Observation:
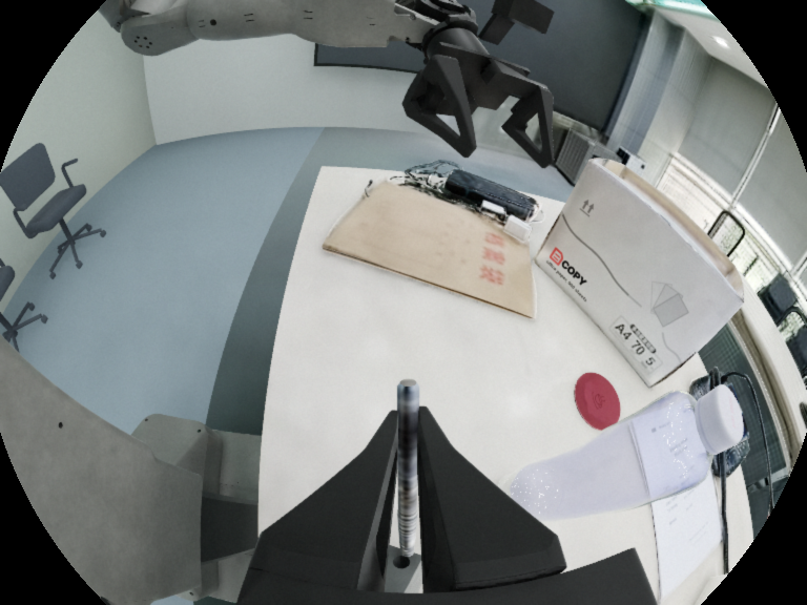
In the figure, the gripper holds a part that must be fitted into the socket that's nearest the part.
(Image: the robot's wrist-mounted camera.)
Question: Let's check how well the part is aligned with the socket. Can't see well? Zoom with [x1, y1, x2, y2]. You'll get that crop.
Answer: [340, 490, 450, 600]
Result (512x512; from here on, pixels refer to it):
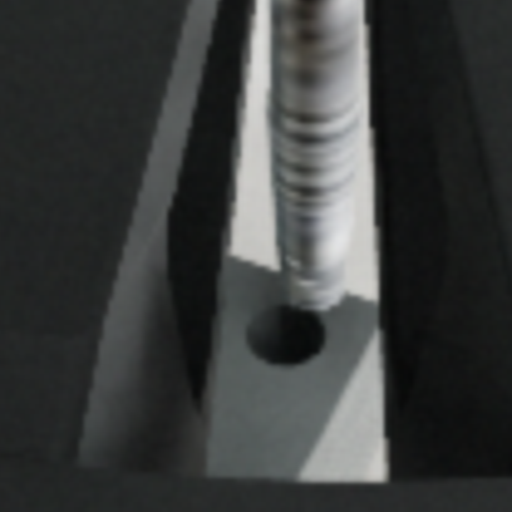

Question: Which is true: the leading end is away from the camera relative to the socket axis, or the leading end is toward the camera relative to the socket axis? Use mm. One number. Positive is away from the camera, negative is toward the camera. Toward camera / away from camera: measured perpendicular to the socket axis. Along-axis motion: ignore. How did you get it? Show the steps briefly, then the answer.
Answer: Leading end at [312, 289], socket at [285, 335]
Gap along the axis ≈ 6.3 mm
Pushed straight in, it lands at [313, 310]
Its miss has a component of 23.2 px away from the camera
Scale that way ≈ 5.78 px/mm
Offset = 23.2 / 5.78 = 4.0 mm
Answer: 4.0
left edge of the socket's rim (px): [245, 336]
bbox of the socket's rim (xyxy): [245, 304, 325, 366]
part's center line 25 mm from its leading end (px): [313, 202]
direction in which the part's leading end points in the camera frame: [0.00, 0.97, 0.23]
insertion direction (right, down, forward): [0.03, 0.98, 0.19]
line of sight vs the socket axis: 28 degrees
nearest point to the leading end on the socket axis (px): [283, 315]
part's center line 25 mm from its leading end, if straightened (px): [307, 195]
